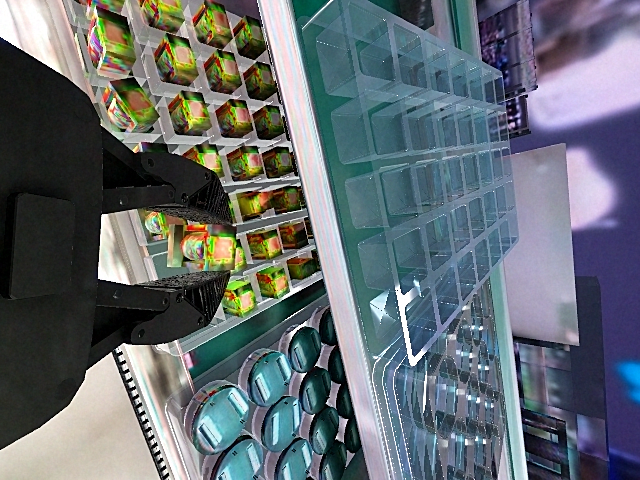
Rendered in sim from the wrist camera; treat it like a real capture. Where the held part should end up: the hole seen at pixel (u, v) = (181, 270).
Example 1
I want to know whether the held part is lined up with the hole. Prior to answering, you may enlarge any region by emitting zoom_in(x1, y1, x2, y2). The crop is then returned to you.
zoom_in(130, 190, 280, 340)
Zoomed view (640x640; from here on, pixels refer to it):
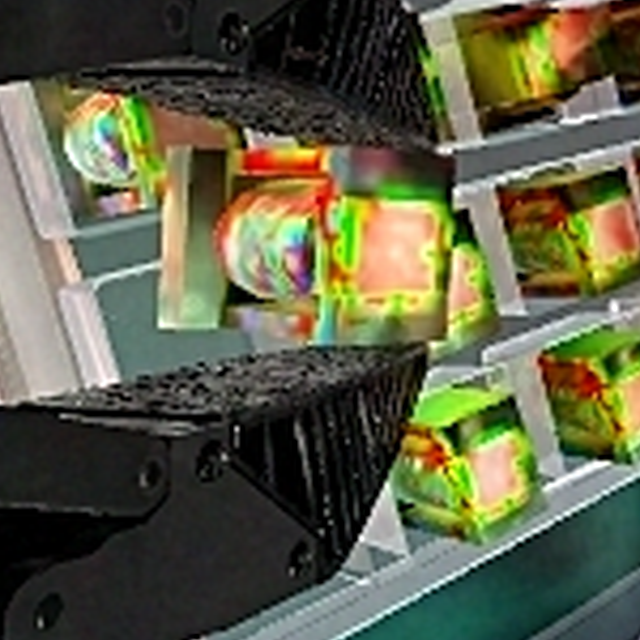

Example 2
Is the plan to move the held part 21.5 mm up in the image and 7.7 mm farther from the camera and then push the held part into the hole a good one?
No. That move goes the wrong way. Tilt the held part's rear end 4° up in the image and 5° closer to the camera, pivoting on its leading end. Roll it 16° counterclockwise, as seen from its rear end. Shift the held part 21.5 mm down in the image and 7.7 mm farther from the camera. Then slide it straight in.
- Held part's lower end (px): (247, 238)
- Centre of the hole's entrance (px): (218, 342)
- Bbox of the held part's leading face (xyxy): [158, 165, 326, 306]
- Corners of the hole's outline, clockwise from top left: (88, 280), (284, 231), (330, 396), (145, 466)
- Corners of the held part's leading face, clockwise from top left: (166, 165), (326, 177), (320, 303), (158, 306)
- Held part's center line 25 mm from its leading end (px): (314, 242)
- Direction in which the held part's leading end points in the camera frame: [-0.80, -0.02, 0.61]
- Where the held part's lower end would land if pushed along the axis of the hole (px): (180, 245)
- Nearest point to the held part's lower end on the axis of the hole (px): (287, 346)
